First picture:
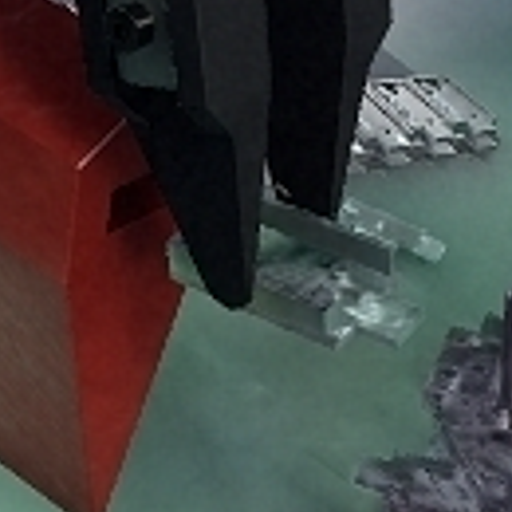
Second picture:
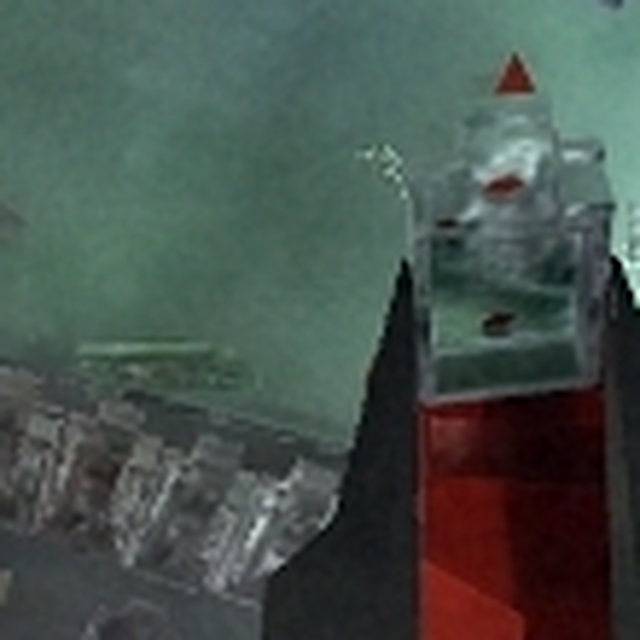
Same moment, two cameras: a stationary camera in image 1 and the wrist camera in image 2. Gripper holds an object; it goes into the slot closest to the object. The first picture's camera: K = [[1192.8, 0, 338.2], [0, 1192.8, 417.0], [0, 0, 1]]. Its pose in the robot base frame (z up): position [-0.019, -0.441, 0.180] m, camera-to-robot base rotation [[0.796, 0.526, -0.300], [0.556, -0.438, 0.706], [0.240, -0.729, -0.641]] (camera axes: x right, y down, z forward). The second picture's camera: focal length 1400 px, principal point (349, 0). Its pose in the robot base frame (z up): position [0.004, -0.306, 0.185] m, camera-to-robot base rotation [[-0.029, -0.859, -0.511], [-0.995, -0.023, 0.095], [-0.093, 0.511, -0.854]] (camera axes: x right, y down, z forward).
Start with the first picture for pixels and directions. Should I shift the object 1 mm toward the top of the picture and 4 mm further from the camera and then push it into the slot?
No. That move goes the wrong way. Swing the object's rear end 8° toward the bottom of the picture and 6° further from the camera, pivoting on its leading end. Twist it 10° clockwise, as seen from its rear end. Shift the object 1 mm toward the top of the picture and 4 mm nearer to the camera. Then slide it straight in.
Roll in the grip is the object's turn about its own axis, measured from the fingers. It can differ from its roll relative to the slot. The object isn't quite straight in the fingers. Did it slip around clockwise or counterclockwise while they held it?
It slipped around counterclockwise, 7 degrees.
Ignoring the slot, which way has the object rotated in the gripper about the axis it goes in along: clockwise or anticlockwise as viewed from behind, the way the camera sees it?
anticlockwise
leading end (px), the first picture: (204, 230)
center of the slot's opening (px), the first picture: (154, 192)
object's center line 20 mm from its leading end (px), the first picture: (309, 273)
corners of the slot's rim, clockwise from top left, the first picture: (112, 190), (199, 151), (191, 193), (106, 234)
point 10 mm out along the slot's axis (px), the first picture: (203, 223)
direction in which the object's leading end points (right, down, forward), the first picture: [-0.83, -0.39, 0.40]
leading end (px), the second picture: (503, 370)
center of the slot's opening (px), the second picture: (522, 450)
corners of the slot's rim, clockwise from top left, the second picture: (430, 417), (614, 427), (619, 485), (427, 475)
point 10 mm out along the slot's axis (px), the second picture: (525, 383)
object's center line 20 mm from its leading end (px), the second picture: (506, 249)
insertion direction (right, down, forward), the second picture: [0.03, 0.86, 0.51]
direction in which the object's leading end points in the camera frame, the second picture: [0.05, 0.76, 0.65]
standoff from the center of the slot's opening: 9 mm
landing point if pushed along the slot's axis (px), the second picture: (500, 428)
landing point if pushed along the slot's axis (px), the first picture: (161, 203)
